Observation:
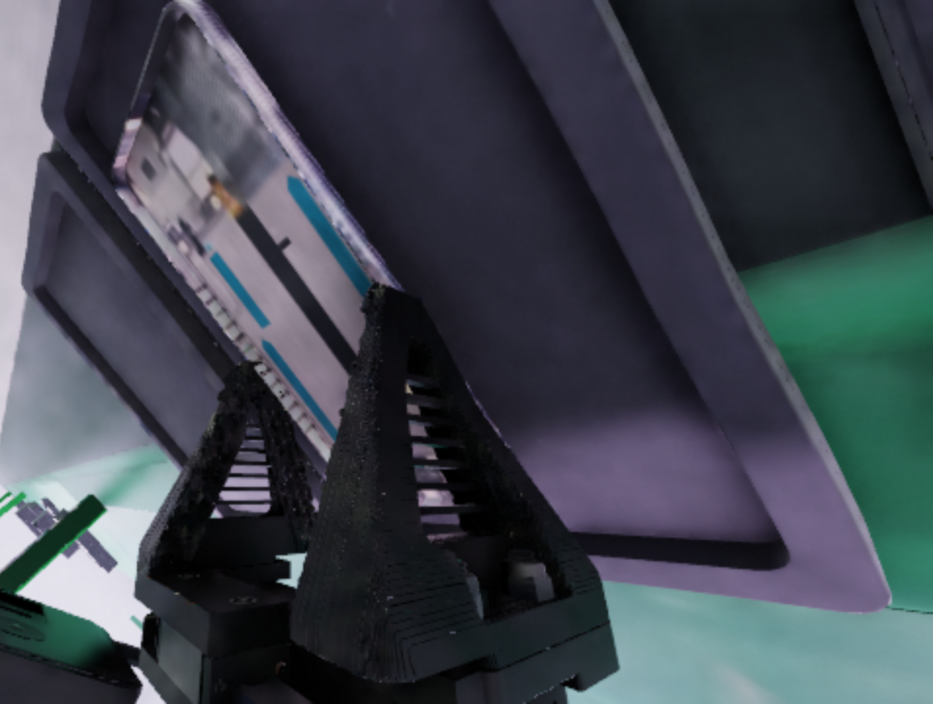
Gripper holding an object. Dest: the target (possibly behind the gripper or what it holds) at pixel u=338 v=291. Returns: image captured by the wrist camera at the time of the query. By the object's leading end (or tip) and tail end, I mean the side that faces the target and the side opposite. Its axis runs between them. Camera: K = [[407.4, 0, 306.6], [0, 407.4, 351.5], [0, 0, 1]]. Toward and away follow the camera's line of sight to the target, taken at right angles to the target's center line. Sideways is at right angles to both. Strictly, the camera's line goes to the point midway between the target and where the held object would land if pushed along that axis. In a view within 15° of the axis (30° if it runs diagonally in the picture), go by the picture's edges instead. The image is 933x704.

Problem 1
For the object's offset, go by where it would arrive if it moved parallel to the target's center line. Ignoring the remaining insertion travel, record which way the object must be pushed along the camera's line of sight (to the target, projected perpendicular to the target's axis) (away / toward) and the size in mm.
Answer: Toward, 15.0 mm
